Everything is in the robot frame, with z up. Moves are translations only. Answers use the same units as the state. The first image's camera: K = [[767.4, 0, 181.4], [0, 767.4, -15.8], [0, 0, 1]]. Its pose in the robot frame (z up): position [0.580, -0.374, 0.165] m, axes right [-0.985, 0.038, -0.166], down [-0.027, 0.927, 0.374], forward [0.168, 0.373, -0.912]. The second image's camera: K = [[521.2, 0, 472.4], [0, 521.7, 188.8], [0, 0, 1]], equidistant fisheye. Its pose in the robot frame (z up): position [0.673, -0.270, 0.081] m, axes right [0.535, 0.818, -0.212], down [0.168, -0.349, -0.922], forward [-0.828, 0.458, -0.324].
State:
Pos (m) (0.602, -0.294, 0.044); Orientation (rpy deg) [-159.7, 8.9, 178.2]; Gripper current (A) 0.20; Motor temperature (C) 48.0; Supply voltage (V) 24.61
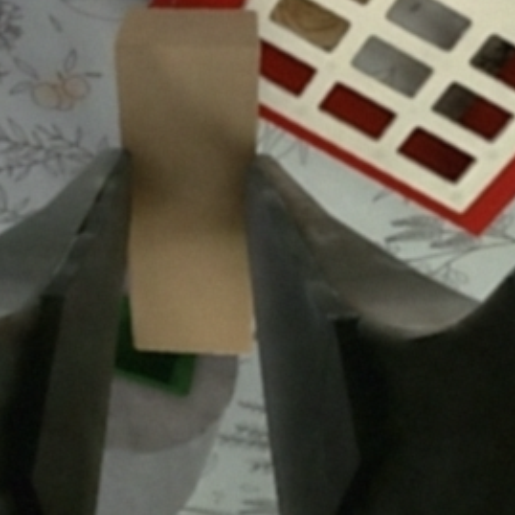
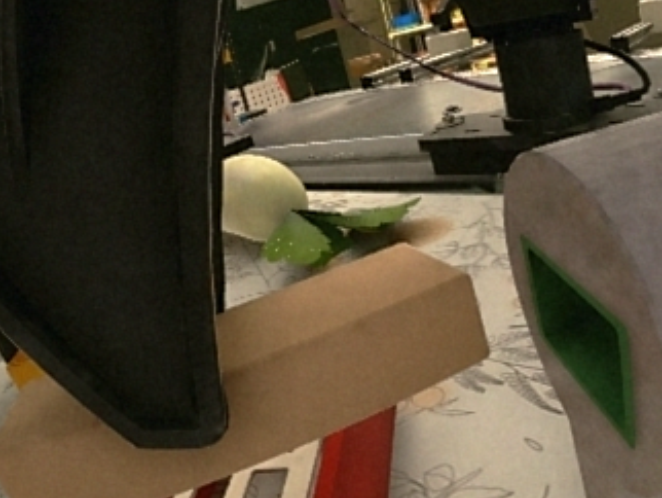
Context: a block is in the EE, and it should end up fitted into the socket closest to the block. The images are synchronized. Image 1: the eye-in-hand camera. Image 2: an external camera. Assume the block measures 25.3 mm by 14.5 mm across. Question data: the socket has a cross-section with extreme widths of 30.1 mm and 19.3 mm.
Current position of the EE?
(0.602, -0.294, 0.044)
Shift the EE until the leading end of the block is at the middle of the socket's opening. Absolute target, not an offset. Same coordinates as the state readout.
(0.620, -0.283, 0.038)
